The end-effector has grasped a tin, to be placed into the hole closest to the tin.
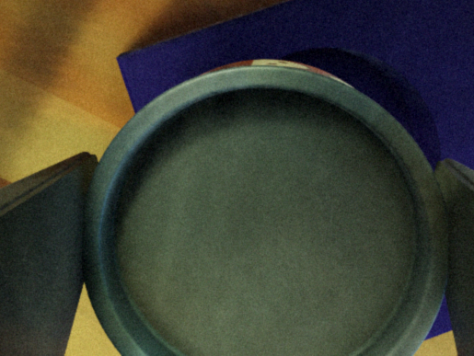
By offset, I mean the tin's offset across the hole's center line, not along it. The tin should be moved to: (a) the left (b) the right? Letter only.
b
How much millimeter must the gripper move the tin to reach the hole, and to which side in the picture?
22 mm to the right
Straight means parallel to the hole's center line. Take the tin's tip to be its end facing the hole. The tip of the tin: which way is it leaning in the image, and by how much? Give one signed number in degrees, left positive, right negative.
-10°
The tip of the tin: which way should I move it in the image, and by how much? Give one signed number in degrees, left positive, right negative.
10°
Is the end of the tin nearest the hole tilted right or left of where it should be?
right
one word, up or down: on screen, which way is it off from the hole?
down
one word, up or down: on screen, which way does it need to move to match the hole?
up
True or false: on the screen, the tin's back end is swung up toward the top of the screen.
False
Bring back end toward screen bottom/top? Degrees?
Toward screen top, 3°
